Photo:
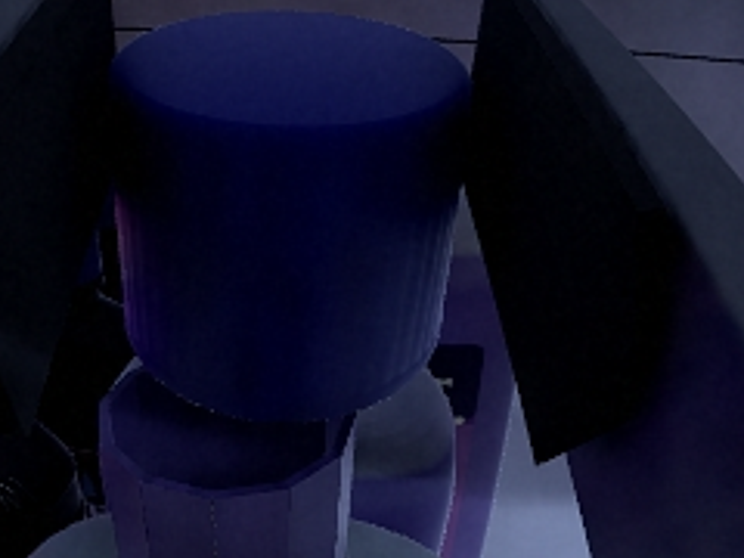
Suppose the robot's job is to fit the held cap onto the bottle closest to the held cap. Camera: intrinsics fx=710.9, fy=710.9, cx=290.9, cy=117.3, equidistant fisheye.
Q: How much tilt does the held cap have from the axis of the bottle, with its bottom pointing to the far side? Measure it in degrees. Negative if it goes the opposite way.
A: +11

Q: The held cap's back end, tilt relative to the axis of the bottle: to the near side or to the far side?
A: near side

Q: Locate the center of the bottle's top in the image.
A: (224, 412)

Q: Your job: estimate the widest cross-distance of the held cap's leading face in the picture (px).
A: 313

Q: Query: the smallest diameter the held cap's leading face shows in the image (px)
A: 199

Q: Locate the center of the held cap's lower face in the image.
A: (282, 307)

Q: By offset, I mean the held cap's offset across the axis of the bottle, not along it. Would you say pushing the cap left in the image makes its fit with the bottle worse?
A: No

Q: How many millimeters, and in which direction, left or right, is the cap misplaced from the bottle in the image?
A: 8 mm, right

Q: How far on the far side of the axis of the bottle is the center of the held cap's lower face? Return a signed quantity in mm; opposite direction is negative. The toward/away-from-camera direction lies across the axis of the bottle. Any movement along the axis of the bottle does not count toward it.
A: +4

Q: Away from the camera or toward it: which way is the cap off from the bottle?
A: away

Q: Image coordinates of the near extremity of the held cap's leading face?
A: (290, 424)

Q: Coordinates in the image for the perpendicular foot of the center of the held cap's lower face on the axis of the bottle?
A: (221, 322)

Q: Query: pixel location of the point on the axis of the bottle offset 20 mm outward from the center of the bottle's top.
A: (219, 273)

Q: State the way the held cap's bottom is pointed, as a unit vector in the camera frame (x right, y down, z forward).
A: [-0.03, 0.92, 0.40]

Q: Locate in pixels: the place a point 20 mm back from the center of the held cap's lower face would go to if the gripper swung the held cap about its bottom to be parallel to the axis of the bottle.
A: (284, 153)

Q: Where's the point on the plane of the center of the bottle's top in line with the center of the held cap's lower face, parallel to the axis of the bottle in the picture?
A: (282, 395)
